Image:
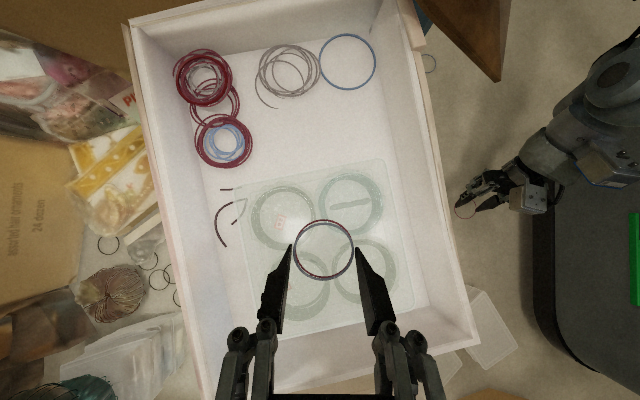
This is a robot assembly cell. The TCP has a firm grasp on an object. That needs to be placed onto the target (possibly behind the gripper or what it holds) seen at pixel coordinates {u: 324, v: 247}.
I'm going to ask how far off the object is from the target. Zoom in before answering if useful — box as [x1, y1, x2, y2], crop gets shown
[170, 80, 490, 400]
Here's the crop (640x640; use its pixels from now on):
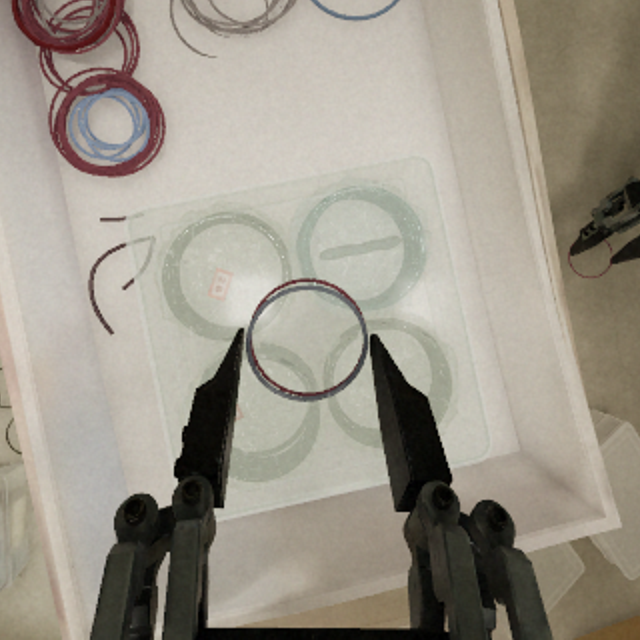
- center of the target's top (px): x=309, y=335
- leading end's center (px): x=307, y=343
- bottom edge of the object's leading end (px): x=306, y=399
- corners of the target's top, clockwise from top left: x=119, y=211, x=431, y=148, x=498, y=459, x=181, y=531
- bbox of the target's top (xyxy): [119, 148, 498, 531]
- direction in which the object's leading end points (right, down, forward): [-0.05, -0.15, 0.99]
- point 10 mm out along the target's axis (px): x=310, y=340
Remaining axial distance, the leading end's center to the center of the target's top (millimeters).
Hard to tell from nearly end-on: about 11 to 30 mm. A look from the side would settle it.
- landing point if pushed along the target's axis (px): x=305, y=334
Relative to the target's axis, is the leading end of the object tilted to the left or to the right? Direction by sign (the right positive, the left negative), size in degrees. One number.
-1
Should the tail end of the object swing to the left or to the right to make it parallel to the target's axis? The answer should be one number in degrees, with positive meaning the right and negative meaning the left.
-1
